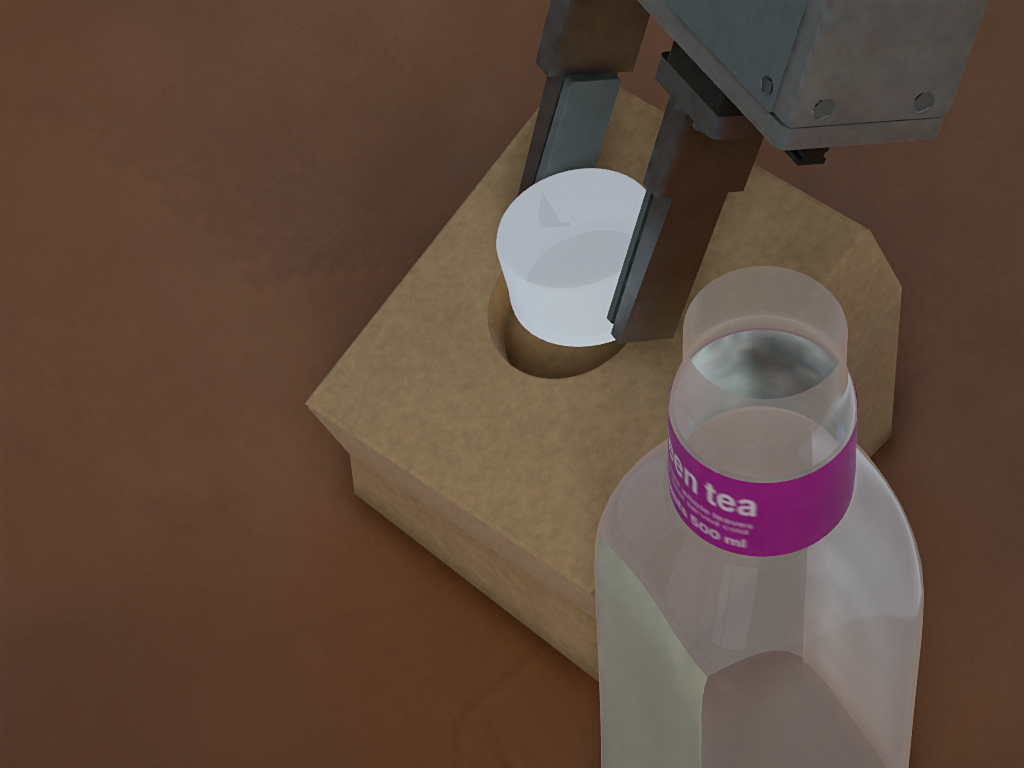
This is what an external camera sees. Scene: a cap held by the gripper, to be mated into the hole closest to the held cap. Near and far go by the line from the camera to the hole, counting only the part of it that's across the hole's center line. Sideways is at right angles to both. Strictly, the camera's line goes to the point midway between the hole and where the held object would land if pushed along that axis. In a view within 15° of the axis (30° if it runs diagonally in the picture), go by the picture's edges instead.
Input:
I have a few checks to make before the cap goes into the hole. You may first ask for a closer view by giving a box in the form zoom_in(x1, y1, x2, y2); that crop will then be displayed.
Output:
zoom_in(340, 40, 800, 500)
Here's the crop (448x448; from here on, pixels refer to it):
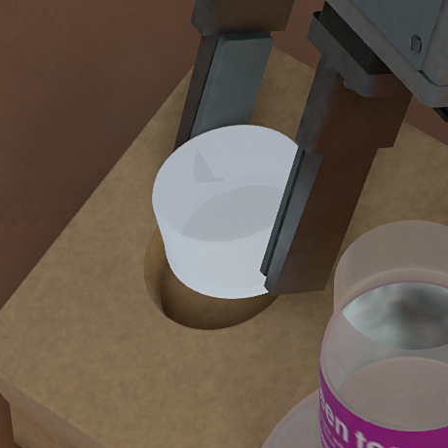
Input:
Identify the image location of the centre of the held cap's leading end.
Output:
(246, 236)
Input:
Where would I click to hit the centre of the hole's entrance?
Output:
(220, 255)
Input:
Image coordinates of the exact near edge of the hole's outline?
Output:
(261, 312)
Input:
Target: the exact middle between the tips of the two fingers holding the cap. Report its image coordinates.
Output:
(245, 227)
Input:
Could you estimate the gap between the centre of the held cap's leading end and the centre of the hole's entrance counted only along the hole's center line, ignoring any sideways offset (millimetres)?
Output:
10
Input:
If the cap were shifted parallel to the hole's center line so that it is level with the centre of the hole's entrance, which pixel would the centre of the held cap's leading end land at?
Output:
(259, 255)
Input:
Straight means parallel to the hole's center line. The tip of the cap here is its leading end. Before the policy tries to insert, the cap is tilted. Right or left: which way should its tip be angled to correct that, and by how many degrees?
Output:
Right, 13 degrees
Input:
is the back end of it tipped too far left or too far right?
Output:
right
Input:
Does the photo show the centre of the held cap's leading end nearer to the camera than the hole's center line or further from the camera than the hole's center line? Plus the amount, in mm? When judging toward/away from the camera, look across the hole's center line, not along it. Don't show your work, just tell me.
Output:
7 mm nearer
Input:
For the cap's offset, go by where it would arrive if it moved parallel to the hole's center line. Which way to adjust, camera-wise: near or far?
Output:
Far.
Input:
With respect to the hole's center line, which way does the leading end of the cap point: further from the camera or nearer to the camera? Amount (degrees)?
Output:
9° nearer
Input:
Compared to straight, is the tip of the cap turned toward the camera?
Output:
Yes
